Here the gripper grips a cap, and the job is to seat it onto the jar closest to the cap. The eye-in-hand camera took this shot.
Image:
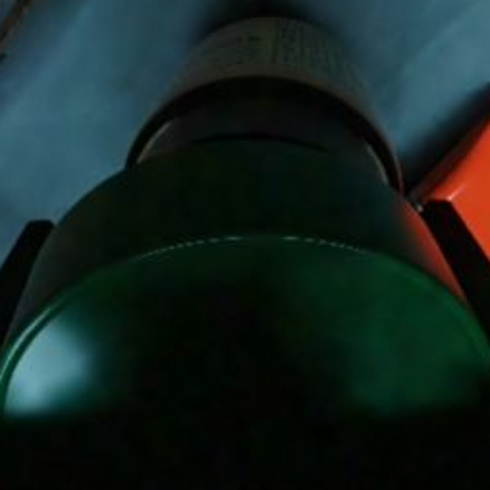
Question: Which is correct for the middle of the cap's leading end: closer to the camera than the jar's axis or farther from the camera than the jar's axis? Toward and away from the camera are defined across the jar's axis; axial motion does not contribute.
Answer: Closer
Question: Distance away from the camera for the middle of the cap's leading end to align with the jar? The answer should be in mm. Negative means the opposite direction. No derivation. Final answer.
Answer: 6.5
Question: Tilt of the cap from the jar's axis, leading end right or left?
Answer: Left
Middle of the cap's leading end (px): [240, 326]
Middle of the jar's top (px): [252, 266]
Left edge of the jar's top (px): [107, 248]
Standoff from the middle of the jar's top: 24.3 mm
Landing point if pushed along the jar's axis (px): [251, 239]
